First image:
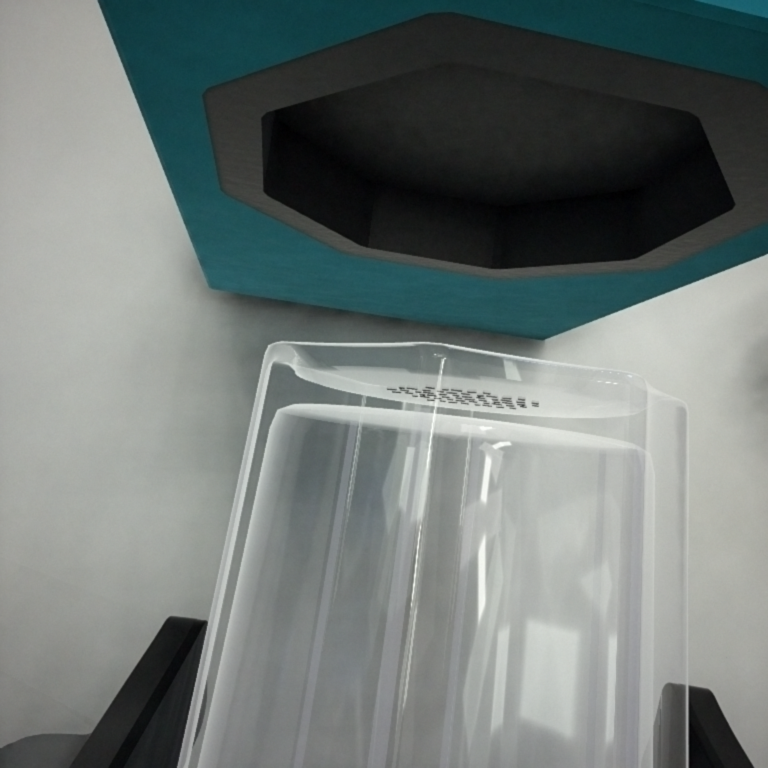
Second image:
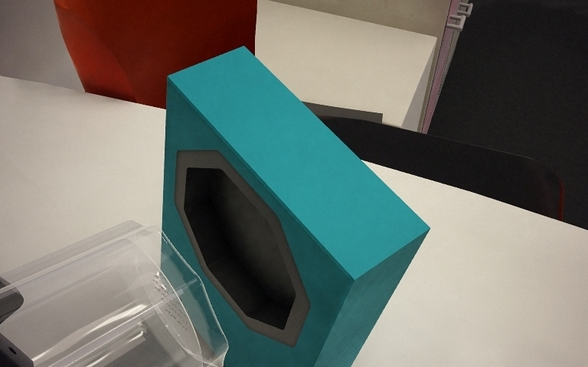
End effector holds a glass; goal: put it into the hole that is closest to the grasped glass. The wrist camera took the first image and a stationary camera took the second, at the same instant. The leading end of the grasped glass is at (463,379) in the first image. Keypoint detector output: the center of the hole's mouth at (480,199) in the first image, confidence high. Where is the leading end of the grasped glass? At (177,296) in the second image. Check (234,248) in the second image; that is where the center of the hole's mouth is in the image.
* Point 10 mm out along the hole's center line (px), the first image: (474,259)
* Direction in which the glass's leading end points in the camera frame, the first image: [0.12, -0.99, 0.10]
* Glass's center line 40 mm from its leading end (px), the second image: (81,353)
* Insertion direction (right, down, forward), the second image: [0.76, -0.42, 0.50]
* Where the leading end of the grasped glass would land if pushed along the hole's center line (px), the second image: (236,261)
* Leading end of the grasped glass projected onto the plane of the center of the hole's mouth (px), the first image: (481,216)
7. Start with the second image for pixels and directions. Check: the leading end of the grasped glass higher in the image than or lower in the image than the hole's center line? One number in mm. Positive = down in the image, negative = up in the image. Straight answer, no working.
4.9
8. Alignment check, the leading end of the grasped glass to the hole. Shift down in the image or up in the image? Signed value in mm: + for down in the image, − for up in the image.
-4.9
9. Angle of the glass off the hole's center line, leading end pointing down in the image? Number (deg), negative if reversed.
-0.3
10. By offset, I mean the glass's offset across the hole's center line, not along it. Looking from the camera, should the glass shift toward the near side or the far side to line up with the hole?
Near side
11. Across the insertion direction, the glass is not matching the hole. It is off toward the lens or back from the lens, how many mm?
Back from the lens, 5.2 mm.
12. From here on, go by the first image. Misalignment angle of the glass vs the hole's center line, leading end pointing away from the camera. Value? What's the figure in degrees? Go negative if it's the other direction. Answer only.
-0.5
